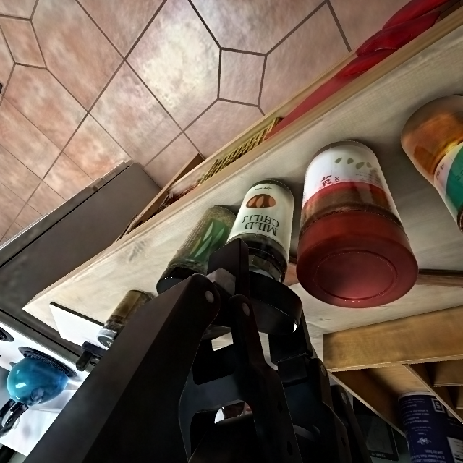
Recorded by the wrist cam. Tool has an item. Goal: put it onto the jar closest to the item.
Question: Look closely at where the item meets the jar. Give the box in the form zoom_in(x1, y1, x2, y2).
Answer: zoom_in(160, 170, 340, 350)
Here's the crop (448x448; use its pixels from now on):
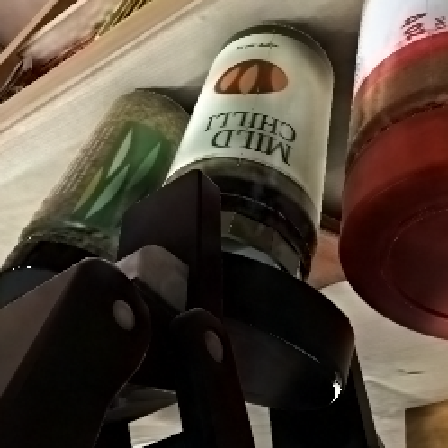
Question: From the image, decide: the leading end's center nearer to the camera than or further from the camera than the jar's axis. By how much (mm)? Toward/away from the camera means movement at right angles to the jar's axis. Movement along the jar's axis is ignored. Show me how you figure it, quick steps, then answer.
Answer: Leading end at [240, 309], jar at [219, 286]
Gap along the axis ≈ 21.8 mm
Pushed straight on, it lands at [256, 237]
Its miss has a component of 56.7 px nearer to the camera
Scale that way ≈ 2.5 px/mm
Offset = 56.7 / 2.5 = 22.7 mm
Answer: 22.7 mm nearer
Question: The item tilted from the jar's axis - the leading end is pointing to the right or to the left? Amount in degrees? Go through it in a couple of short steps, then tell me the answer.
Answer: Leading end at [240, 309]
10 mm back along its center line: [226, 352]
If it were straight, that would be at [231, 349]
The difference has a component of 4.1 px to the left
At about 4.85 px/mm, that's 4.1 / 4.85 = 0.8 mm
Its tail end leans asin(0.8 / 10) = 5° that way, so its leading end points to the right
Answer: 5° right
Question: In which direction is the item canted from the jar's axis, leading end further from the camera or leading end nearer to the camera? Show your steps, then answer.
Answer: If it were straight, the item would be seen about 54° from end-on
It's seen about 66° from end-on
Its tail end leans 66 - 54 = 12° further from the camera, so its leading end points nearer to the camera
Answer: Nearer
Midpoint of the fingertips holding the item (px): [243, 257]
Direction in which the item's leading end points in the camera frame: [0.34, -0.74, 0.57]
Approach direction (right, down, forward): [0.25, -0.62, 0.74]
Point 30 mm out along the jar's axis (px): [193, 387]
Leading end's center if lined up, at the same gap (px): [201, 356]
